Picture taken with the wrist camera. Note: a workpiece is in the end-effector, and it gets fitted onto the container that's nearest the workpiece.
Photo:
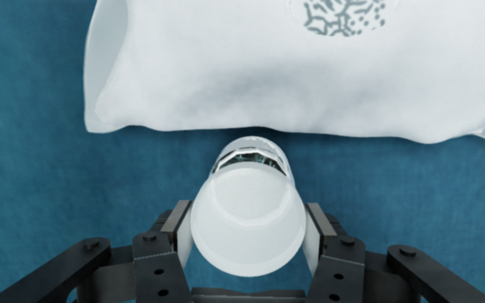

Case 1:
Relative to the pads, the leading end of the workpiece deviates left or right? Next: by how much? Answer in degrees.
0°

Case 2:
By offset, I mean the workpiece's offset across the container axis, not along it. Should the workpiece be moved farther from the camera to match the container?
No

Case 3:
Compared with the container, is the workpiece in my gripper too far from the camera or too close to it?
It's too far from the camera.
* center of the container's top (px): (250, 189)
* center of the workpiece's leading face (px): (248, 214)
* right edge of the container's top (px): (291, 193)
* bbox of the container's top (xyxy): [211, 151, 290, 225]
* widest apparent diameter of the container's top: 81 px
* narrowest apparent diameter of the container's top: 75 px
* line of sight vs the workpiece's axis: 21°
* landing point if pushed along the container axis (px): (249, 194)
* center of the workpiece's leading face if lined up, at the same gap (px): (249, 208)
